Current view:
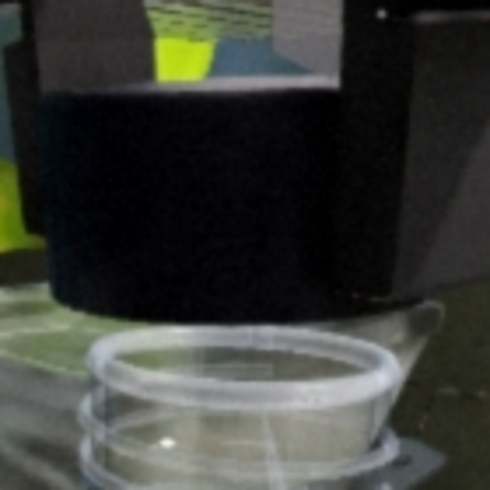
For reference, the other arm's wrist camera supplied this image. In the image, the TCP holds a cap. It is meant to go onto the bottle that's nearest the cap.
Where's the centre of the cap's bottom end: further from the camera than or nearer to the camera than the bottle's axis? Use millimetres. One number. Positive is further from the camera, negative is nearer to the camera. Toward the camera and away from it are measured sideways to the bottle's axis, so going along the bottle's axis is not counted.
-0.3
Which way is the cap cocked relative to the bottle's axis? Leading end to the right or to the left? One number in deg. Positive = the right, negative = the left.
+2.8
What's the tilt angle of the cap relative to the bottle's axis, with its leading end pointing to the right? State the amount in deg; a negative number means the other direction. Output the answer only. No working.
+2.8
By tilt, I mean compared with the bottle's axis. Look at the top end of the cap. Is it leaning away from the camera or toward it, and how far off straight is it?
Toward the camera, 3.1 degrees
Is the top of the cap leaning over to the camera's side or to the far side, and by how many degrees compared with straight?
To the camera's side, 3.1 degrees.
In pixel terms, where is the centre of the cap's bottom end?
(245, 283)
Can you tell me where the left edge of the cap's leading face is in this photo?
(52, 287)
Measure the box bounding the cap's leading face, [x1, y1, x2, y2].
[50, 252, 446, 326]
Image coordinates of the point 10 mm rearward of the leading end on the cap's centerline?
(246, 176)
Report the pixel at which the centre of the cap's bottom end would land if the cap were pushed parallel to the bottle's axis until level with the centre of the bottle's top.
(241, 349)
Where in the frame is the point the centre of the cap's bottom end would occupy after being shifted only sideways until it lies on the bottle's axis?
(245, 283)
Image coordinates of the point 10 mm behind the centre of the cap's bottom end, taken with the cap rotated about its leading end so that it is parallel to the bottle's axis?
(251, 176)
